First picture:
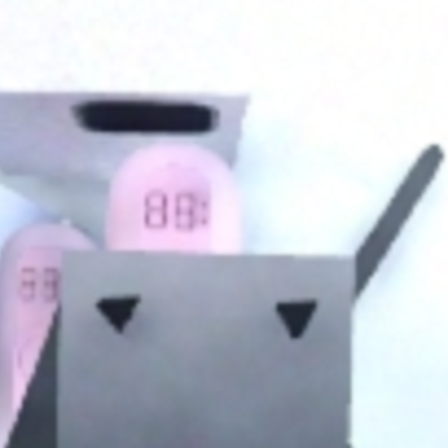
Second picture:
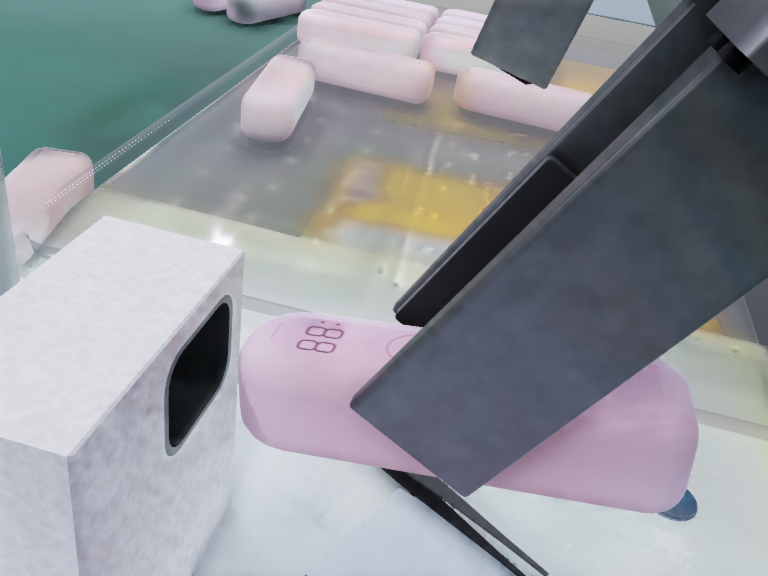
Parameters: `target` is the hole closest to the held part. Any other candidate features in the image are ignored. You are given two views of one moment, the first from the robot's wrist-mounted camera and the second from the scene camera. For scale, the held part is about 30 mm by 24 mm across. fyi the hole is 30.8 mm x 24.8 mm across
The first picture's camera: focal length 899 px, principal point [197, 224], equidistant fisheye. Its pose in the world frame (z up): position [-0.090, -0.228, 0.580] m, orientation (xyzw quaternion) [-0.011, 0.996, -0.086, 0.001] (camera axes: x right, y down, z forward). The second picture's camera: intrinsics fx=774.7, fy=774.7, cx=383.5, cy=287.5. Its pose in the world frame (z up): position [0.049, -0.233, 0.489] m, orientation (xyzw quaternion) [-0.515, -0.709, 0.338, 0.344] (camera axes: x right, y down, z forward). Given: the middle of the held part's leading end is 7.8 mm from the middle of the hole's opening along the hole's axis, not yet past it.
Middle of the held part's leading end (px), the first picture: [174, 153]
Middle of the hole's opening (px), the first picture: [146, 119]
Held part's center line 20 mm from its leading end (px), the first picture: [172, 234]
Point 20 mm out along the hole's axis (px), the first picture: [143, 201]
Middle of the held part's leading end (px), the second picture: [245, 370]
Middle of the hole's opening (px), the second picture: [200, 372]
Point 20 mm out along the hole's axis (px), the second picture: [286, 396]
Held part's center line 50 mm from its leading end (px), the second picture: [461, 404]
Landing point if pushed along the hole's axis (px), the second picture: [213, 362]
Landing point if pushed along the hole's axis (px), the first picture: [175, 122]
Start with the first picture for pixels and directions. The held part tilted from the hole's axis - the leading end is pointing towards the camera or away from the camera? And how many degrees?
Away, 8°
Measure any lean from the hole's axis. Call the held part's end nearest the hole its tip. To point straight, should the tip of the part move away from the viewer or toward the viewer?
toward
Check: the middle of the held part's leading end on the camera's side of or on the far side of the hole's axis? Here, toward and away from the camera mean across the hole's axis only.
Far side
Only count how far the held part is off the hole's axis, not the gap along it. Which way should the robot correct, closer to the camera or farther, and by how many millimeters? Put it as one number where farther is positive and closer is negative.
-1.7 mm
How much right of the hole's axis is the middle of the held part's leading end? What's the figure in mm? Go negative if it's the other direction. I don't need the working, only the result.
7.0
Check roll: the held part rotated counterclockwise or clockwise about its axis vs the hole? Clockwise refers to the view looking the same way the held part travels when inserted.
Clockwise
